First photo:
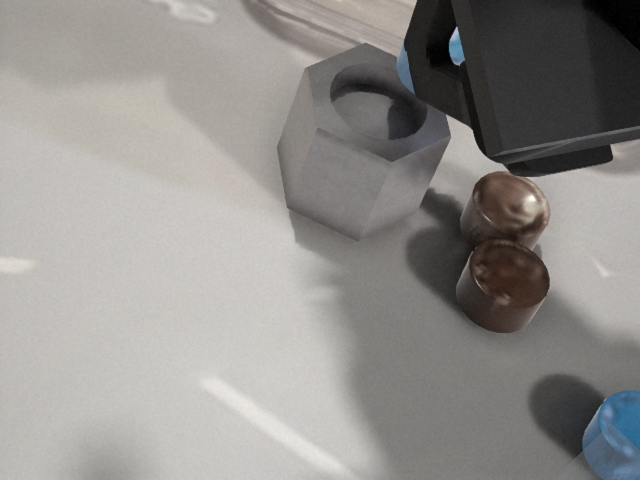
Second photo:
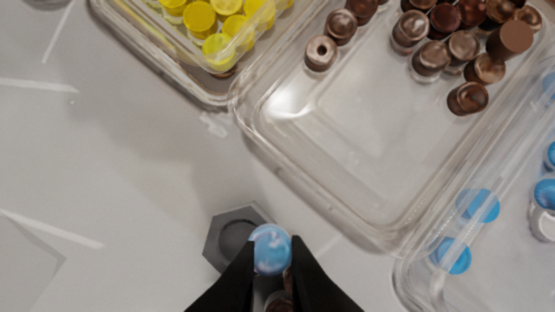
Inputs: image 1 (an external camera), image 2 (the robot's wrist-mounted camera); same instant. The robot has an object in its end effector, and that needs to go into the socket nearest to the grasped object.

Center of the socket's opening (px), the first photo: [378, 100]
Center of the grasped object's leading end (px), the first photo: [435, 75]
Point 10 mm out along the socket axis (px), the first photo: [390, 71]
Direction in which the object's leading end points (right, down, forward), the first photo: [-0.23, 0.61, 0.76]
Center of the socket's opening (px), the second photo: [240, 244]
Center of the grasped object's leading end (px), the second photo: [269, 244]
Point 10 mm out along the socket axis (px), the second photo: [237, 249]
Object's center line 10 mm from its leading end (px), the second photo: [269, 250]
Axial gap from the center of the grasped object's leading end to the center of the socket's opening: 5.0 mm
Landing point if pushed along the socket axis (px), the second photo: [269, 242]
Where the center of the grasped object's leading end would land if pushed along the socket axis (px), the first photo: [429, 89]
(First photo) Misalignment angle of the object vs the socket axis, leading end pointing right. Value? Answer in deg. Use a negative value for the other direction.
1
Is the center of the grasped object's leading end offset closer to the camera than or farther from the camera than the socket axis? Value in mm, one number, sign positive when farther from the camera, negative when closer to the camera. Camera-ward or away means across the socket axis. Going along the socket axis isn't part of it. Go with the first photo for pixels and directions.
9.8
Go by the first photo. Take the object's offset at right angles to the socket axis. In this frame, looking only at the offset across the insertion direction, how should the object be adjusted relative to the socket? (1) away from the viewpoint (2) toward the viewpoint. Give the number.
2
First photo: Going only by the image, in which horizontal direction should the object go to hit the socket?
Leftward
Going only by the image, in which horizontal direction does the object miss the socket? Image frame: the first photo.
Rightward
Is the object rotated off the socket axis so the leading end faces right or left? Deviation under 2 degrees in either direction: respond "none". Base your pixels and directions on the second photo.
none
